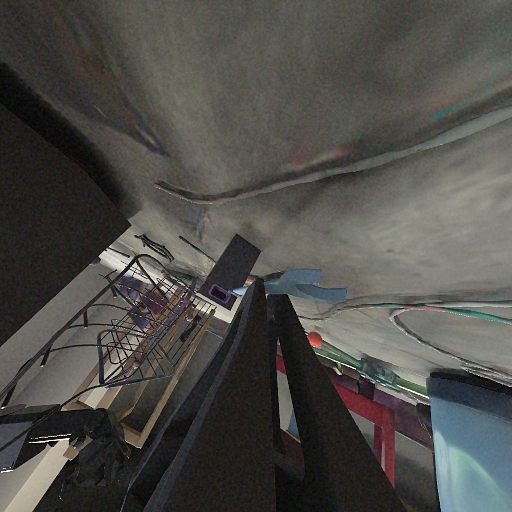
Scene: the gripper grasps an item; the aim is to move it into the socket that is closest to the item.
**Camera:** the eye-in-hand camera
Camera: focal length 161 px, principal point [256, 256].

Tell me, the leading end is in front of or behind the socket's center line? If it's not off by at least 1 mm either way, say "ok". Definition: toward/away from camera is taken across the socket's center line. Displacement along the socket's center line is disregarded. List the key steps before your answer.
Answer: Leading end at [233, 292], socket at [220, 293]
Gap along the axis ≈ 14.8 mm
Pushed straight in, it lands at [229, 293]
Its miss has a component of 9.2 px away from the viewer
Scale that way ≈ 0.95 px/mm
Offset = 9.2 / 0.95 = 9.7 mm
Answer: Behind

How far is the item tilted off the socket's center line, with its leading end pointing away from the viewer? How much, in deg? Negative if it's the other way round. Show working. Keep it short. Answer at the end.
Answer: If it were straight, the item would be seen about 19° from end-on
It's seen about 12° from end-on
Its tail end leans 19 - 12 = 7° toward the viewer, so its leading end points away from the viewer
Answer: 7

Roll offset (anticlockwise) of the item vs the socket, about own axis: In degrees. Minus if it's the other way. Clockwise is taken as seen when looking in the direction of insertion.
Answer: 4

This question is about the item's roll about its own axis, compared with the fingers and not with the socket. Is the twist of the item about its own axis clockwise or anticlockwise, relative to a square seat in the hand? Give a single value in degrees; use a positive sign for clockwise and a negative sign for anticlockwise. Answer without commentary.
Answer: 6

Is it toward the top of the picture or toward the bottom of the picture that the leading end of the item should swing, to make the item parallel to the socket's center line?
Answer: Down
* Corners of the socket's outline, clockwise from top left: [215, 285], [229, 294], [225, 302], [209, 293]
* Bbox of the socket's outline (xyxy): [209, 285, 229, 302]
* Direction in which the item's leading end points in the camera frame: [-0.34, 0.23, 0.91]
